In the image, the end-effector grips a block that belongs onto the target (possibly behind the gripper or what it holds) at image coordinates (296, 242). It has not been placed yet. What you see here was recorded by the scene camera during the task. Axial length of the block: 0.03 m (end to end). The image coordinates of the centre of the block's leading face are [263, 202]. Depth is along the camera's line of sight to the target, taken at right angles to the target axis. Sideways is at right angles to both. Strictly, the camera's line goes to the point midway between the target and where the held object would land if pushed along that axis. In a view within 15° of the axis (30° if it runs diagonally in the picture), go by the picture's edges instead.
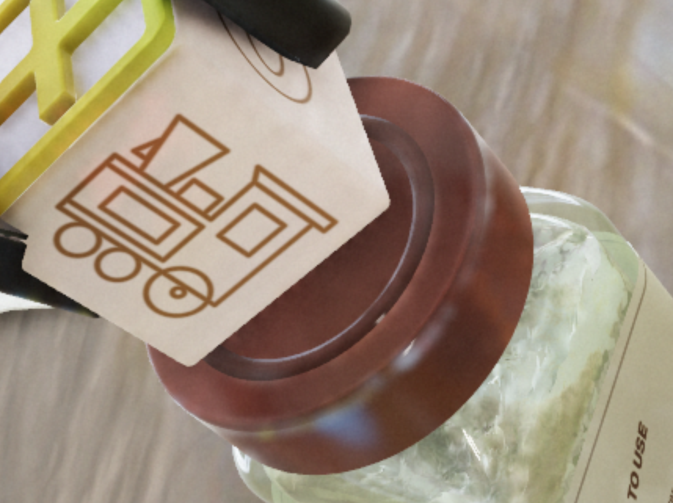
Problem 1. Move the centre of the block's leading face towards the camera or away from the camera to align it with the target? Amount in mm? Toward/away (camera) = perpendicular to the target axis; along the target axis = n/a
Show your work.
Leading end at [263, 202], target at [296, 242]
Gap along the axis ≈ 9.5 mm
Pushed straight on, it lands at [312, 248]
Its miss has a component of 16.1 px towards the camera
Scale that way ≈ 6.17 px/mm
Offset = 16.1 / 6.17 = 2.6 mm
Answer: Away, 2.6 mm
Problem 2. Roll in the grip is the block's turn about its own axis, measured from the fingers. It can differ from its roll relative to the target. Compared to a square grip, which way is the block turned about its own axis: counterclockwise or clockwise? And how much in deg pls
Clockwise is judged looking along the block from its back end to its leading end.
Clockwise, 13°
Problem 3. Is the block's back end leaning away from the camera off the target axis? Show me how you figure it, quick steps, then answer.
If it were straight, the block would be seen about 50° from end-on
It's seen about 57° from end-on
Its back end leans 57 - 50 = 7° away from the camera, so its leading end points towards the camera
Answer: Yes
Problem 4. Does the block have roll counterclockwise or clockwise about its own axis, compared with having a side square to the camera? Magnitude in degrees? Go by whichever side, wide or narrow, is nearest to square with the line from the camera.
Clockwise, 23°
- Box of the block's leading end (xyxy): [153, 34, 396, 378]
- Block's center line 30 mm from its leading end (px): [46, 44]
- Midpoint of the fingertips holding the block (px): [170, 110]
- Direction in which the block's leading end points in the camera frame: [0.68, 0.41, 0.61]
